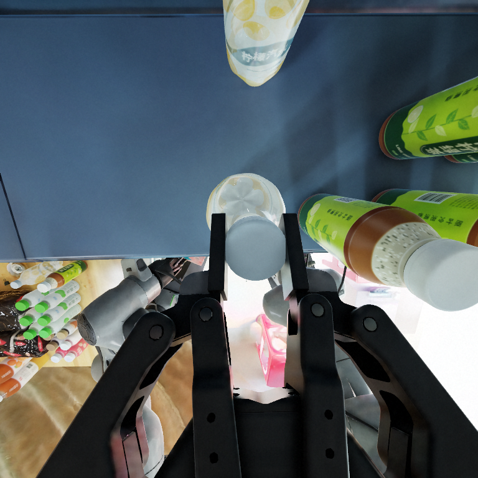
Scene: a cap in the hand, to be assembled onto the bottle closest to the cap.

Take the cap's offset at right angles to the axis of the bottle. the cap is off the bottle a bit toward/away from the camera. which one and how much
away, 2.9 mm

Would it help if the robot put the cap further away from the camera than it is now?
No

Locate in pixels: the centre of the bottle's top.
(251, 236)

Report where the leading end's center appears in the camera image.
(253, 244)

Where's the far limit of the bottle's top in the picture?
(256, 257)

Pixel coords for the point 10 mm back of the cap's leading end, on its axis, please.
(255, 249)

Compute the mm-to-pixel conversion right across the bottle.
1.9

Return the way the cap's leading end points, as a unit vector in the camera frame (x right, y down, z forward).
[-0.02, -0.21, 0.98]

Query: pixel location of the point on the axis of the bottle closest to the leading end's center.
(252, 239)

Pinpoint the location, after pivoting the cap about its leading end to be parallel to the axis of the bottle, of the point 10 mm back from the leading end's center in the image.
(255, 250)

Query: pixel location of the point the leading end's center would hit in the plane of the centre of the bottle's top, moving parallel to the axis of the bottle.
(252, 241)

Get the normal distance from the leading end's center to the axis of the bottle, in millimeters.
3.0
